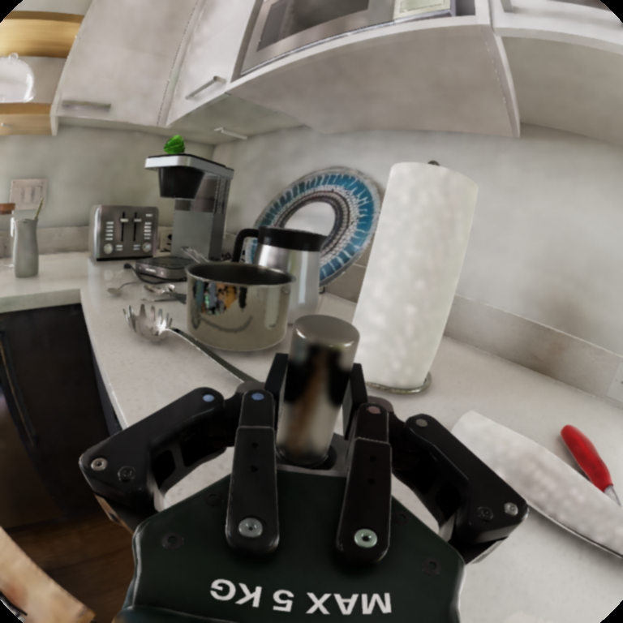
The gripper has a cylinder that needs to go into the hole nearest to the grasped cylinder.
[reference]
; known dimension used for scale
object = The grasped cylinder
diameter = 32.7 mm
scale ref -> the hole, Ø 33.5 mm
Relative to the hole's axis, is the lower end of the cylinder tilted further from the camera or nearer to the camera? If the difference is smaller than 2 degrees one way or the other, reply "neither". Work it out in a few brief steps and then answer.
If it were straight, the cylinder would be seen about 47° from end-on
It's seen about 42° from end-on
Its back end leans 47 - 42 = 5° nearer to the camera, so its lower end points further from the camera
Answer: further
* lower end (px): [301, 447]
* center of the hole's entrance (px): [310, 453]
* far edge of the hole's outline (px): [313, 436]
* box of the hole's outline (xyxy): [282, 435, 337, 473]
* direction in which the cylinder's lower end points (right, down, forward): [-0.16, 0.92, 0.36]
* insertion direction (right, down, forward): [-0.16, 0.95, 0.29]
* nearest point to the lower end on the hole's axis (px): [310, 449]
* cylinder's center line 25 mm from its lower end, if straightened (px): [307, 416]
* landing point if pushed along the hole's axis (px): [300, 451]
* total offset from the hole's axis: 5.8 mm
